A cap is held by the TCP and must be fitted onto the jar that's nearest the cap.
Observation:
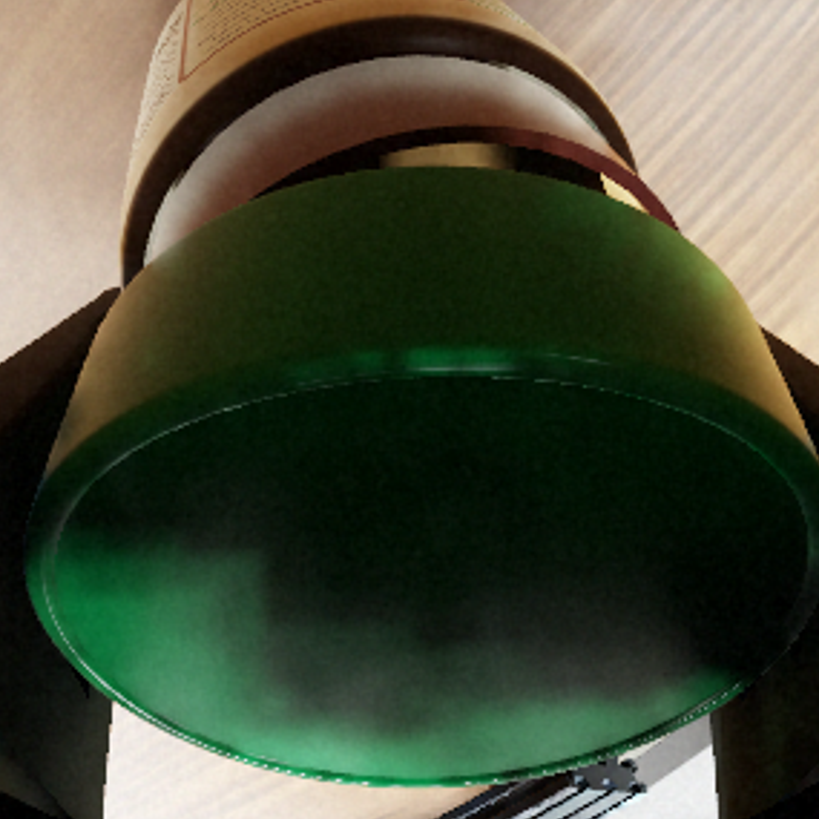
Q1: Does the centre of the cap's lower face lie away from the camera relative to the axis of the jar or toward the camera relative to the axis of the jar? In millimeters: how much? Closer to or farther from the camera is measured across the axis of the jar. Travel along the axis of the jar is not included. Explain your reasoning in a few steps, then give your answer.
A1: Leading end at (428, 469), jar at (436, 389)
Gap along the axis ≈ 8.5 mm
Pushed straight on, it lands at (409, 412)
Its miss has a component of 13.6 px away from the camera
Scale that way ≈ 6.93 px/mm
Offset = 13.6 / 6.93 = 2.0 mm
Answer: 2.0 mm away
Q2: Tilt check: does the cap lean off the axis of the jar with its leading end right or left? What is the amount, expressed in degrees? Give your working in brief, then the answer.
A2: Leading end at (428, 469)
20 mm back along its center line: (435, 646)
If it were straight, that would be at (486, 636)
The difference has a component of 51.2 px left
At about 12.49 px/mm, that's 51.2 / 12.49 = 4.1 mm
Its back end leans asin(4.1 / 20) = 12° that way, so its leading end points right
Answer: 12 degrees right
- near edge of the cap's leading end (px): (323, 176)
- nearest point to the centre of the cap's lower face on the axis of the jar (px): (458, 445)
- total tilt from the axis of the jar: 12 degrees
